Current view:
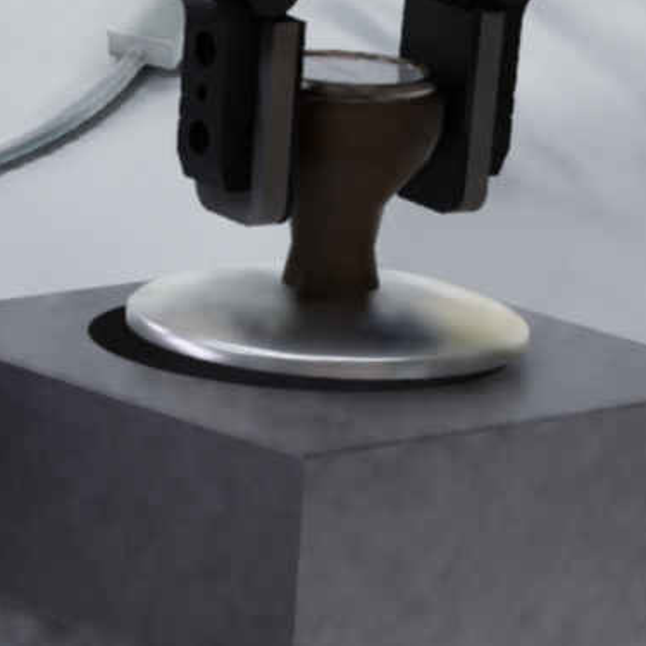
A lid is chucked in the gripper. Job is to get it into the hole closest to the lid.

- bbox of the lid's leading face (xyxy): [126, 283, 528, 379]
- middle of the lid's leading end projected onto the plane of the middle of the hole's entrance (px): (326, 345)
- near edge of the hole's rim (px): (295, 390)
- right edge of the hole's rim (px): (511, 355)
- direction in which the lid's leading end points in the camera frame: [-0.07, 0.98, 0.20]
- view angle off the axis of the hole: 77°
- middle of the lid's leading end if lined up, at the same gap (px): (300, 326)

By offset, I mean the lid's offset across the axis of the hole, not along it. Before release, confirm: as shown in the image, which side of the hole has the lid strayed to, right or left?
Right
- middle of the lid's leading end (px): (327, 329)
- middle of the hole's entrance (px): (299, 341)
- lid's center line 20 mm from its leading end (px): (334, 221)
